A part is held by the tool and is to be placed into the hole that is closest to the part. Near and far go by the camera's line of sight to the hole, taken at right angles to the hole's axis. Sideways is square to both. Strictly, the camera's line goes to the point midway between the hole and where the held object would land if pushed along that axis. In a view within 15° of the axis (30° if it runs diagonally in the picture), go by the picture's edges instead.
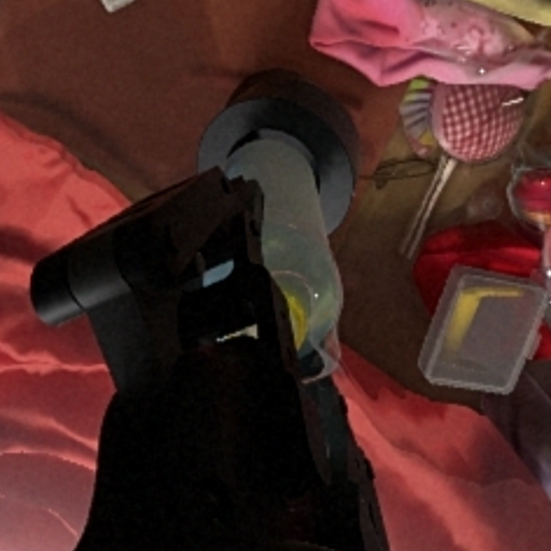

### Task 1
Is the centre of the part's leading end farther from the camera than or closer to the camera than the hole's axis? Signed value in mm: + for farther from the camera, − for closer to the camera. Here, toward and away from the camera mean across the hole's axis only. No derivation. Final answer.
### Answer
0

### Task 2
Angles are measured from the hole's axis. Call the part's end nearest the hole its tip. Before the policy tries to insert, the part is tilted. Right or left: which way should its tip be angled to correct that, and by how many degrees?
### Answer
Right, 12 degrees

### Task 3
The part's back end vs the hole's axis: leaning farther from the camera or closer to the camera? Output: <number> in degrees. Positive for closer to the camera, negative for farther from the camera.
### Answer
14

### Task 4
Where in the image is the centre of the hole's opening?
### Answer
(271, 176)

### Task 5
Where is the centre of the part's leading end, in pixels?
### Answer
(266, 182)

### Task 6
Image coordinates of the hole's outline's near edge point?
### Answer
(295, 138)

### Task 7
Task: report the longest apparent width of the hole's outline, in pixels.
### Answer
100 px

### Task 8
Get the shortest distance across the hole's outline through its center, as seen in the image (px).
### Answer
86 px

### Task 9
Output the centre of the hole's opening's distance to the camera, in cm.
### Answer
28.1 cm

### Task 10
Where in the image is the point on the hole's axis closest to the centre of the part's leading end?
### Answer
(266, 183)

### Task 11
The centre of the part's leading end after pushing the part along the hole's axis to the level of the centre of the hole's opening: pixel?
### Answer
(271, 175)
